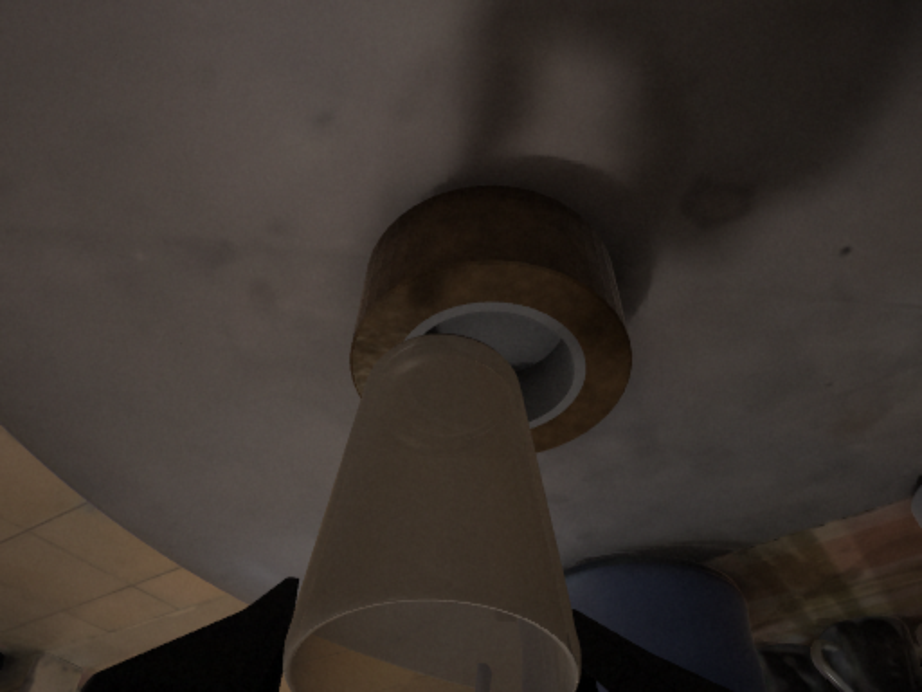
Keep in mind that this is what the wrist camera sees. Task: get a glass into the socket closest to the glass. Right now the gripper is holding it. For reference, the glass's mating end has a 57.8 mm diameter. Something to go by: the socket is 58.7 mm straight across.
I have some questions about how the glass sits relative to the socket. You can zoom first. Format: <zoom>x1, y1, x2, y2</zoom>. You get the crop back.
<zoom>140, 122, 710, 692</zoom>
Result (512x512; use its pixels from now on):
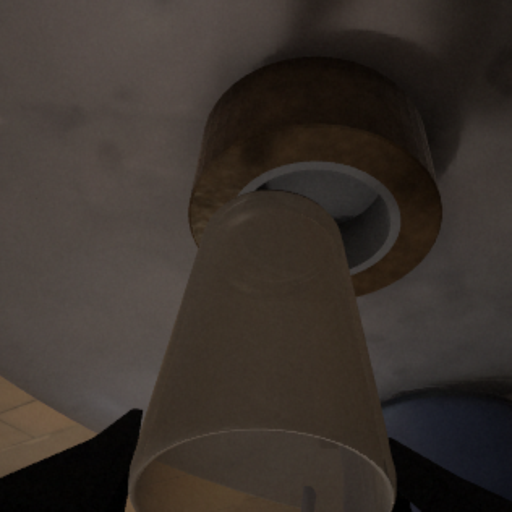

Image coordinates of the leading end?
(272, 242)

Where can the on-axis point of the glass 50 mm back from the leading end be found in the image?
(268, 343)

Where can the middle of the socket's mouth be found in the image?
(314, 227)

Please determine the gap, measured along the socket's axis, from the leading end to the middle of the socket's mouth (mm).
4.7 mm

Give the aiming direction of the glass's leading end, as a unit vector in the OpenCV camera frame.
[0.00, -0.60, 0.80]

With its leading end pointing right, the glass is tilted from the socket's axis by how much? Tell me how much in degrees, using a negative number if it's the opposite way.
-1

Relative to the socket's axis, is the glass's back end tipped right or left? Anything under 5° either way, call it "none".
none

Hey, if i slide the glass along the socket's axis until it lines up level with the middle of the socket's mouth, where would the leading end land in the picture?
(272, 233)

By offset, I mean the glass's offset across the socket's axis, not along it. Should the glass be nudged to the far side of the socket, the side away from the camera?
No

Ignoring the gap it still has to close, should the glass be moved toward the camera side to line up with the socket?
Yes

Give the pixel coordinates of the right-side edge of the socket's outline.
(390, 228)

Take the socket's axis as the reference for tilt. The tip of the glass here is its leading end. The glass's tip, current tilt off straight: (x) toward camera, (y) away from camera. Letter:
y

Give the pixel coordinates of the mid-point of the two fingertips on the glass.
(261, 443)

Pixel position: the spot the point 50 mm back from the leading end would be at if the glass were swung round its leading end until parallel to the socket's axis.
(266, 354)
